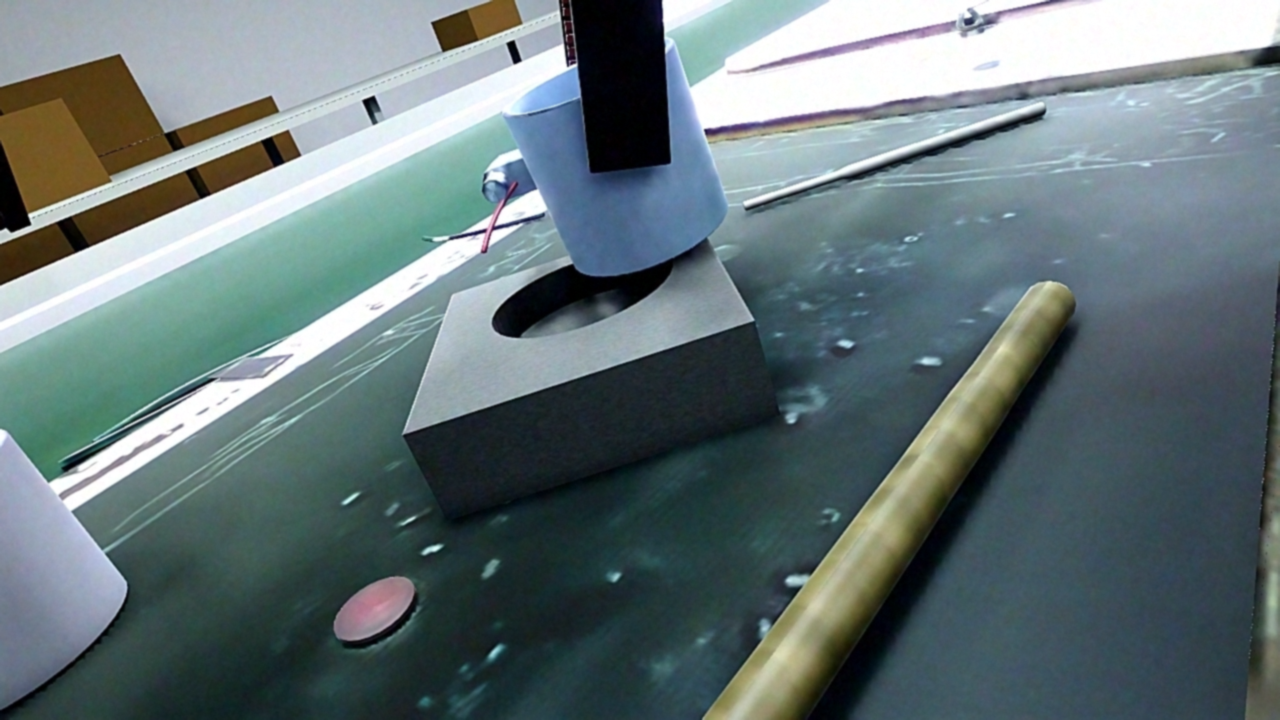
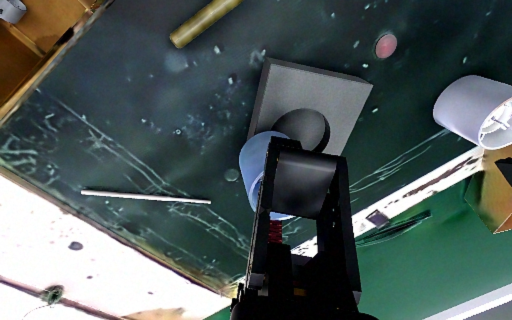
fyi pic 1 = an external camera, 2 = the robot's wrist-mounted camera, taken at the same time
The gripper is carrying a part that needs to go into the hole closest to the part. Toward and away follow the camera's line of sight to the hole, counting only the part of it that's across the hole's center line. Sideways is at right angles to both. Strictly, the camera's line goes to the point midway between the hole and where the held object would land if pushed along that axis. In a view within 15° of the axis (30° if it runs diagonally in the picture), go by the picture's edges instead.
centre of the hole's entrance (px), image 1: (581, 290)
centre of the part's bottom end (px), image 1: (649, 233)
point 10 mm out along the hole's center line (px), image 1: (570, 261)
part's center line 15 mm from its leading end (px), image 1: (633, 193)
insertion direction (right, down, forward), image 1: [0.30, 0.85, 0.43]
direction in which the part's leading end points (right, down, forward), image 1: [0.36, 0.80, 0.49]
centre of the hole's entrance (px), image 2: (299, 138)
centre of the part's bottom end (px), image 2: (267, 157)
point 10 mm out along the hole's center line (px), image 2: (302, 143)
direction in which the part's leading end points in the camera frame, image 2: [-0.21, -0.49, 0.85]
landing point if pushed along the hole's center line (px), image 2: (267, 155)
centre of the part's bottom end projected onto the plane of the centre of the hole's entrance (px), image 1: (652, 243)
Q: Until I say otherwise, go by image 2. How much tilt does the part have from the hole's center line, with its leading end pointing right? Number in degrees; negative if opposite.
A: -6
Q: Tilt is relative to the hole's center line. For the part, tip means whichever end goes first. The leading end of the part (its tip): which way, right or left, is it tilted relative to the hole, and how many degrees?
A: Left, 6°
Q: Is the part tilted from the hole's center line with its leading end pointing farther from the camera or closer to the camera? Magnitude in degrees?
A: 1 deg farther
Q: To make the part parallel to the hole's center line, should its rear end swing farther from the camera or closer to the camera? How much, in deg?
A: 1 deg farther
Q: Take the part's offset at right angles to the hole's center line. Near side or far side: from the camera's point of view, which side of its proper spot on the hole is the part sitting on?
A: Far side
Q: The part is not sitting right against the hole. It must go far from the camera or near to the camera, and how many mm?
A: Near to the camera, by 3.1 mm.
